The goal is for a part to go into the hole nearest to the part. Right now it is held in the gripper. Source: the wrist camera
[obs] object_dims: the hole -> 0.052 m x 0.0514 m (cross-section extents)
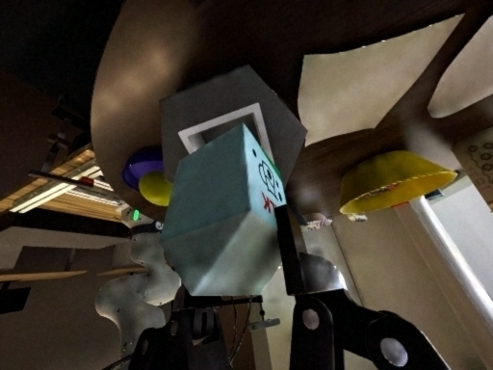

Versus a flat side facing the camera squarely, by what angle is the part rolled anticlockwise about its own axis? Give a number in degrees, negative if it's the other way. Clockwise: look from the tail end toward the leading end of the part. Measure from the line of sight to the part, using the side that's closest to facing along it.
35
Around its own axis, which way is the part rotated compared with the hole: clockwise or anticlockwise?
anticlockwise
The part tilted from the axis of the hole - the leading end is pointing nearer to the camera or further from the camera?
nearer
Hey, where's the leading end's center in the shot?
(232, 165)
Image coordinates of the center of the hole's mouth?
(232, 156)
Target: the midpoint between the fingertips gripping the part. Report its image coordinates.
(242, 221)
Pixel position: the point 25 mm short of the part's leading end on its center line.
(233, 195)
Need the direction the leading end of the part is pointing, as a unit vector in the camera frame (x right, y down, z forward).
[-0.06, -0.81, 0.59]
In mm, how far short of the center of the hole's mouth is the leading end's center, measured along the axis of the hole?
17 mm
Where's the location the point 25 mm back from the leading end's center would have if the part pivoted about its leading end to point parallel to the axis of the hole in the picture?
(233, 185)
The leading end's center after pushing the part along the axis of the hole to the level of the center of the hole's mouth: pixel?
(232, 155)
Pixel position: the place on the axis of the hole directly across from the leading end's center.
(232, 166)
